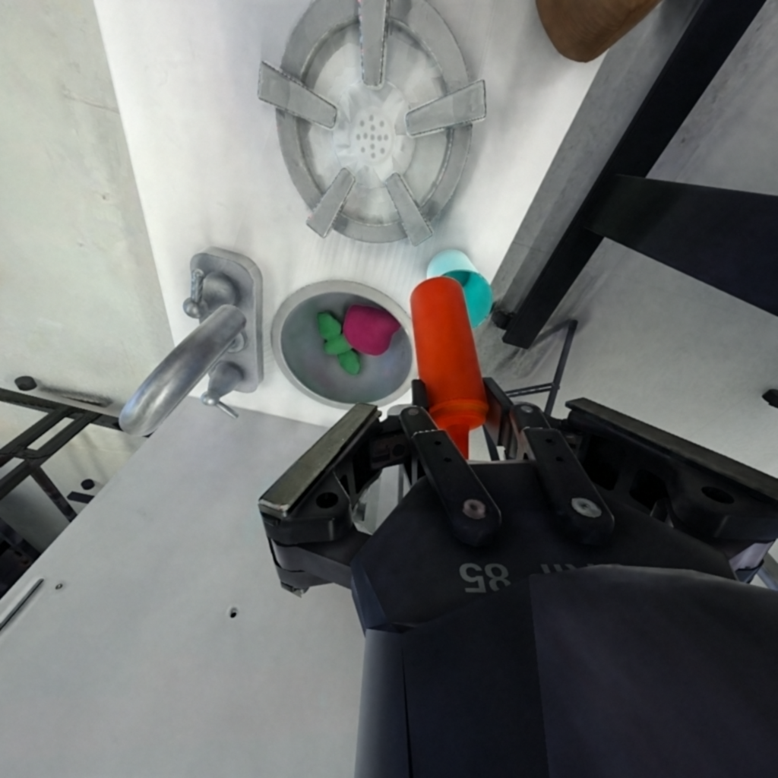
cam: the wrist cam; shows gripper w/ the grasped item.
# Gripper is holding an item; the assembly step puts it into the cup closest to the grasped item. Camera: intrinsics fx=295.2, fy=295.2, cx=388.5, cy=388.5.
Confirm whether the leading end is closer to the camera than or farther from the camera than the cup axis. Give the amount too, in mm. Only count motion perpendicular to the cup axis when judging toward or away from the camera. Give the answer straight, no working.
13.5 mm closer
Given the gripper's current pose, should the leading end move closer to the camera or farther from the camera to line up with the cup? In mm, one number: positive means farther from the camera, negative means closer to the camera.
13.5
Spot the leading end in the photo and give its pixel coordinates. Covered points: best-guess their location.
(436, 296)
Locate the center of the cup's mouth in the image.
(457, 304)
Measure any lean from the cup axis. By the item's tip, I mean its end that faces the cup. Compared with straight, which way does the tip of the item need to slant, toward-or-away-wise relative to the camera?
Away from the camera
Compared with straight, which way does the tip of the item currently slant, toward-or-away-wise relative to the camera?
Toward the camera
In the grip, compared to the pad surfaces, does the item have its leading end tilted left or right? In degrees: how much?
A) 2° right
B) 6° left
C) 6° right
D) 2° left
D
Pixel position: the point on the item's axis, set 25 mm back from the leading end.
(440, 325)
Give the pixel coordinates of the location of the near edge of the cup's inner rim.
(451, 272)
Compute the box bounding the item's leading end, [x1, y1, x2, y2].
[409, 275, 463, 315]
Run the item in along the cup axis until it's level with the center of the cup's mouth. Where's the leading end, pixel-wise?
(435, 291)
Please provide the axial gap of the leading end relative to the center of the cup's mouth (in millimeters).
9.6
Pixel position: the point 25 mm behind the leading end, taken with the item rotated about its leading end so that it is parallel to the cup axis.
(438, 313)
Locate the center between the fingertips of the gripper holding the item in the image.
(450, 393)
